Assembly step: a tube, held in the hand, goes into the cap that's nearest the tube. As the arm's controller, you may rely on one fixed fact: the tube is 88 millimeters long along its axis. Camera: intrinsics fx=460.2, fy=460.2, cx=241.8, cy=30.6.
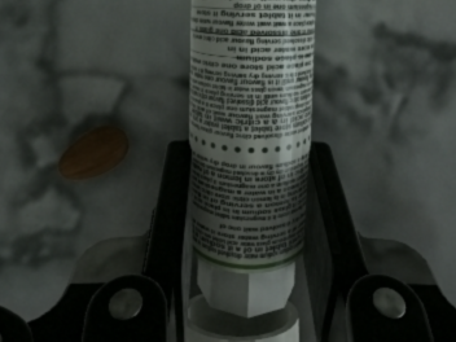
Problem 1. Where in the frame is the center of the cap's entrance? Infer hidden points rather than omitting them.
(239, 311)

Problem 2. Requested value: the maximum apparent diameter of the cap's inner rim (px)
103 px

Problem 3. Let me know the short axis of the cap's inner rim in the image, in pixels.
46 px

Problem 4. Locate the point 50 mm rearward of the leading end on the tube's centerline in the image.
(251, 84)

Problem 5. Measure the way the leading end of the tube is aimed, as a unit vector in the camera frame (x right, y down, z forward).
[-0.02, 1.00, 0.09]

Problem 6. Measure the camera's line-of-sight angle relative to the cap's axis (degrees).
68°

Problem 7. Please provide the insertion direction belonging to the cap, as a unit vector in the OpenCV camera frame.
[-0.02, 0.99, -0.16]

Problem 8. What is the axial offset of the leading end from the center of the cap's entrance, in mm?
6.0 mm

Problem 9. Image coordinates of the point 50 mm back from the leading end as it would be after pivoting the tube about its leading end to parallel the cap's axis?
(248, 80)

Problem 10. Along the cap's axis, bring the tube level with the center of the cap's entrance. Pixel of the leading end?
(245, 310)

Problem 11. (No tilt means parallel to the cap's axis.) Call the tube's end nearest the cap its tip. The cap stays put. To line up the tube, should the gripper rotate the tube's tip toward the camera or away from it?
Rotate the tip 14° toward the camera.

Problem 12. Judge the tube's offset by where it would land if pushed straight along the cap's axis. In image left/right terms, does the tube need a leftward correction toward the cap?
Yes

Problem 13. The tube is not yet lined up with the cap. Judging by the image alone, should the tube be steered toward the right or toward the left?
Toward the left

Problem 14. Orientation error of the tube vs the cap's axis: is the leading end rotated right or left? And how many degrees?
Left, 1°

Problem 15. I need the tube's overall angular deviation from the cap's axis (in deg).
14°
